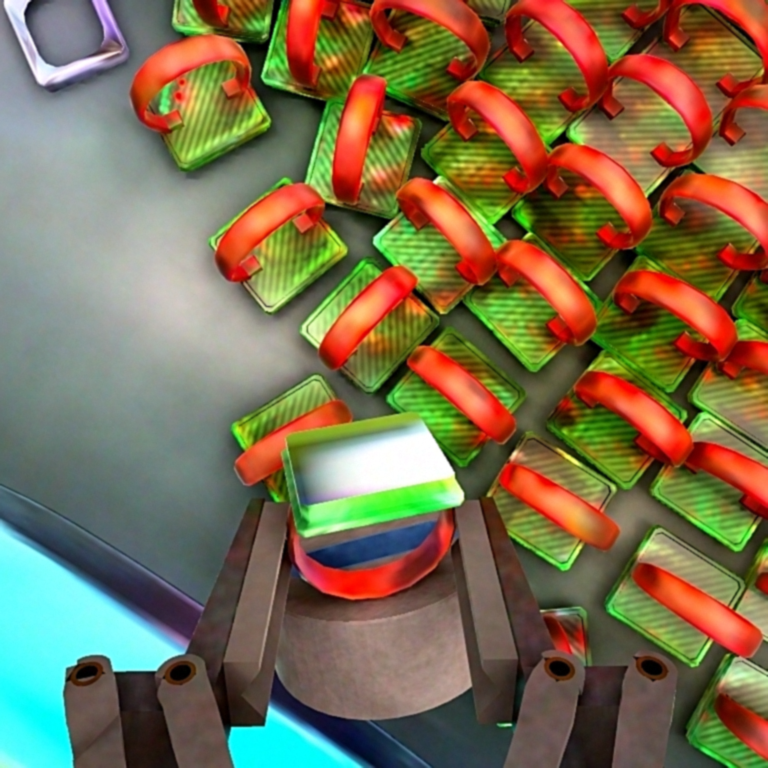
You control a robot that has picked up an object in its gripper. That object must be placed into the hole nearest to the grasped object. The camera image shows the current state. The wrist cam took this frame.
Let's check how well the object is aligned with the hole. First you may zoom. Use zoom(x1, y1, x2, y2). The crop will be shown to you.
zoom(240, 330, 620, 710)
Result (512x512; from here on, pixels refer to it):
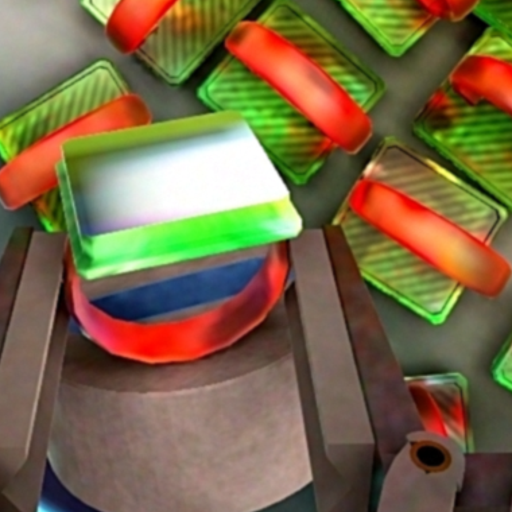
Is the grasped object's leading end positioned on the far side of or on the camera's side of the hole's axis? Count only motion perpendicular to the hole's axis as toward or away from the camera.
Camera's side
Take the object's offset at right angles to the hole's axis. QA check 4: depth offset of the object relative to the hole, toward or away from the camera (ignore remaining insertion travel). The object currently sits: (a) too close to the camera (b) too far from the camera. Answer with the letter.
a
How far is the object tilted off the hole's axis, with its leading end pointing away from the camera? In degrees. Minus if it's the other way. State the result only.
9.2
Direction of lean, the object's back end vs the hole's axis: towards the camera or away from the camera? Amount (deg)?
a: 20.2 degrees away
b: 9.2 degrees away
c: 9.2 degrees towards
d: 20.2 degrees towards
c
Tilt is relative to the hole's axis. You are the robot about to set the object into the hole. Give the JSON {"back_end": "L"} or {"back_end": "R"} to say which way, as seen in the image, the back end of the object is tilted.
{"back_end": "R"}
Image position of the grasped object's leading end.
(186, 346)
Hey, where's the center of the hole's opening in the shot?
(181, 292)
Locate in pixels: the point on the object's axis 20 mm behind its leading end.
(178, 275)
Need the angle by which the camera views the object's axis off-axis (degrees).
47.8
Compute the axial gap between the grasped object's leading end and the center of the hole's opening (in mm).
1.1
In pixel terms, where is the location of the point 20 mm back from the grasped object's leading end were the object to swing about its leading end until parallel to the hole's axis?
(172, 268)
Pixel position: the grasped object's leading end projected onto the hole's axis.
(180, 288)
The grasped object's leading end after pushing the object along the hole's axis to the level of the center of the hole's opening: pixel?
(186, 350)
